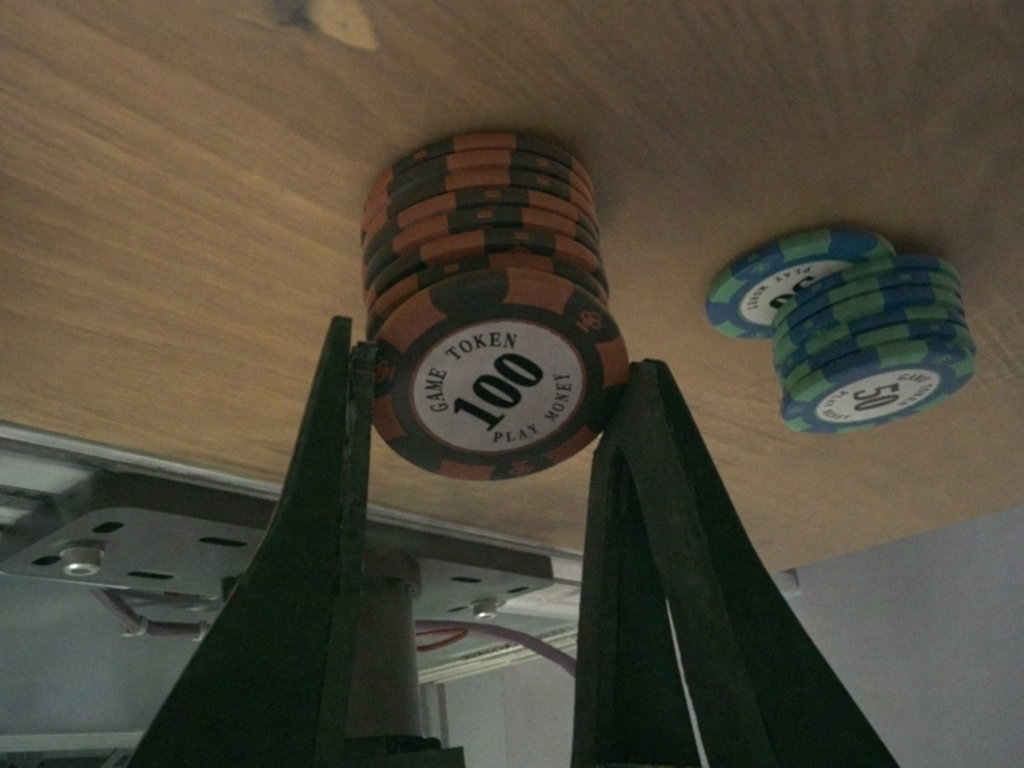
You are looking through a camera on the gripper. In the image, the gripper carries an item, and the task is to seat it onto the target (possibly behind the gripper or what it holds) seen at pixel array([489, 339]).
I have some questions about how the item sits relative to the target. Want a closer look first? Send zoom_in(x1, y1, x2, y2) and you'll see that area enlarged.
zoom_in(250, 160, 680, 590)
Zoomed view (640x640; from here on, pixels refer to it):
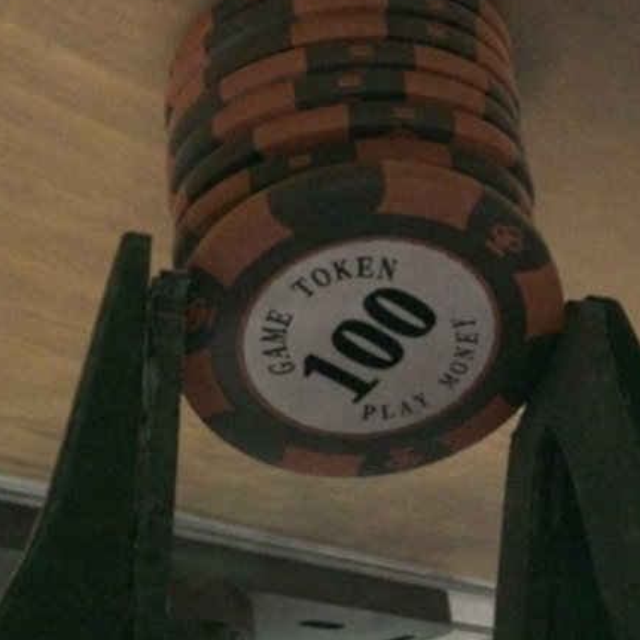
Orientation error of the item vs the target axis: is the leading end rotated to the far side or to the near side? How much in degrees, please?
Far side, 23°
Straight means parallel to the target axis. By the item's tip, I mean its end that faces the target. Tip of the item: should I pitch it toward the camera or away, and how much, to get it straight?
Toward, 23°
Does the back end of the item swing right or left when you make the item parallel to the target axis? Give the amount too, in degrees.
Left, 2°
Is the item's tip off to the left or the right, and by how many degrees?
The left, 2°
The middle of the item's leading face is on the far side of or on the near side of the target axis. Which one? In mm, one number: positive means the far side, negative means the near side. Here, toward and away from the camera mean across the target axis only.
-6
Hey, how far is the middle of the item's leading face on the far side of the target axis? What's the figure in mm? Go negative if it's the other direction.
-6
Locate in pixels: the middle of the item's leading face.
[366, 322]
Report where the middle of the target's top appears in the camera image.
[356, 266]
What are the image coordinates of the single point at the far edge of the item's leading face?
[386, 456]
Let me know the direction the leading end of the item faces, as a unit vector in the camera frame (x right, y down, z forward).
[-0.13, -0.65, 0.75]
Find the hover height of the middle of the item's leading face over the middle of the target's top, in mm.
10 mm
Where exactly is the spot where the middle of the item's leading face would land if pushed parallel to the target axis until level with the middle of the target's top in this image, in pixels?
[355, 237]
